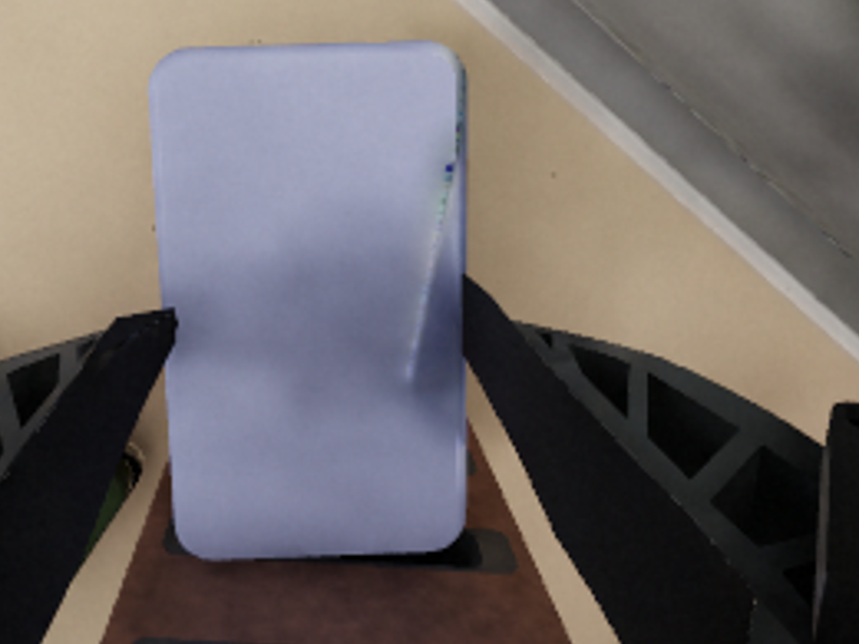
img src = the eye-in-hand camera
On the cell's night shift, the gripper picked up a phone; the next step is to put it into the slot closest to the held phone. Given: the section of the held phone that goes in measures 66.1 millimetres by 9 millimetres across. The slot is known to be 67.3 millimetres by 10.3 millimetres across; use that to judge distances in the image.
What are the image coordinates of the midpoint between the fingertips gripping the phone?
(313, 303)
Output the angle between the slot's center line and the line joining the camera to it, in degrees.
47
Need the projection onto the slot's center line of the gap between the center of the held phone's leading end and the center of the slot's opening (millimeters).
2.3
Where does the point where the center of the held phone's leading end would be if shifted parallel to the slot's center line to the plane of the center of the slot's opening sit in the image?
(320, 554)
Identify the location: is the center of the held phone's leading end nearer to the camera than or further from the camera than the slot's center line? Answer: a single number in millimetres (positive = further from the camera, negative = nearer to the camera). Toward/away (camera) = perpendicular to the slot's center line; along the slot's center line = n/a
-4.5
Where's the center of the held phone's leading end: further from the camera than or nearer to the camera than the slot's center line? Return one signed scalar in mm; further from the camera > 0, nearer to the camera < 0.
-4.5
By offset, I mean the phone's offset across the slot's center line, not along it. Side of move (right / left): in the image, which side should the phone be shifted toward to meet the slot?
Right
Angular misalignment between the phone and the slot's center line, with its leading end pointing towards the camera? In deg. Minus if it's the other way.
+2
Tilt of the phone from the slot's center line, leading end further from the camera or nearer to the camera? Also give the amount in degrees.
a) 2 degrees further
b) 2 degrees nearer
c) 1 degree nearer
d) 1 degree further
b
